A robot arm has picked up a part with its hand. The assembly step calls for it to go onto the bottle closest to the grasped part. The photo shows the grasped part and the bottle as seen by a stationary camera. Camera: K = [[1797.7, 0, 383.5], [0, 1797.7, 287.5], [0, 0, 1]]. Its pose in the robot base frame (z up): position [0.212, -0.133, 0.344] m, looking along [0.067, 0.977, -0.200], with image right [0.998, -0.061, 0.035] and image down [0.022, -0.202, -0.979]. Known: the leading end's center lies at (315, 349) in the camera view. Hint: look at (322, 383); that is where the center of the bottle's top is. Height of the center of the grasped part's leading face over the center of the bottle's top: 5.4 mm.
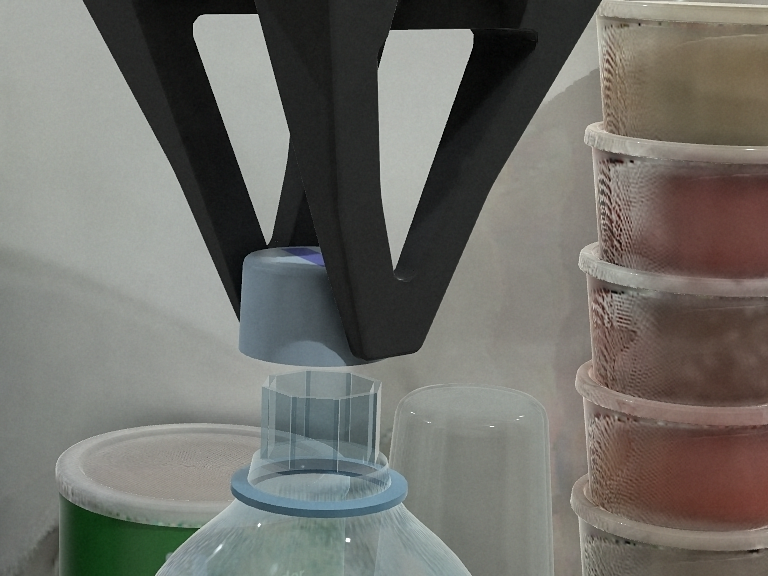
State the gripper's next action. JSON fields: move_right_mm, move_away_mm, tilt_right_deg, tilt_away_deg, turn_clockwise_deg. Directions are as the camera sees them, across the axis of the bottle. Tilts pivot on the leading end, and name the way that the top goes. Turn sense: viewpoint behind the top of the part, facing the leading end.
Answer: {"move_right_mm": 1.4, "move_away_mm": -4.1, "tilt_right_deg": 0, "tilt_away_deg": -1, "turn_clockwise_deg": 0}

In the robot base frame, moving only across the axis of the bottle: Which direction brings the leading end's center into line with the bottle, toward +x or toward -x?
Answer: +x

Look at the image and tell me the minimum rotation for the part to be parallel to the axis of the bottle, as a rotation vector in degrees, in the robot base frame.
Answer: [1, 0, 0]

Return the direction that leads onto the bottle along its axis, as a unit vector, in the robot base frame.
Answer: [0.00, 0.00, -1.00]

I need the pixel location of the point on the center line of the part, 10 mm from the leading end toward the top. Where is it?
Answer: (317, 296)

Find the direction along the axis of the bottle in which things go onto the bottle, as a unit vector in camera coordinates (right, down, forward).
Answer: [-0.03, 0.98, 0.20]

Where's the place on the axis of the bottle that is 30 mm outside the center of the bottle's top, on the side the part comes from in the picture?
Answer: (326, 223)

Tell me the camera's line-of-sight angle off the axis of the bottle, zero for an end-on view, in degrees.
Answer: 75.4

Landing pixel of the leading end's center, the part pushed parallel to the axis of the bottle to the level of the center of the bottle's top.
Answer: (314, 377)

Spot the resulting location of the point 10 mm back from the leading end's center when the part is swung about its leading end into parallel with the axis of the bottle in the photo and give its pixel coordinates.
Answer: (316, 296)
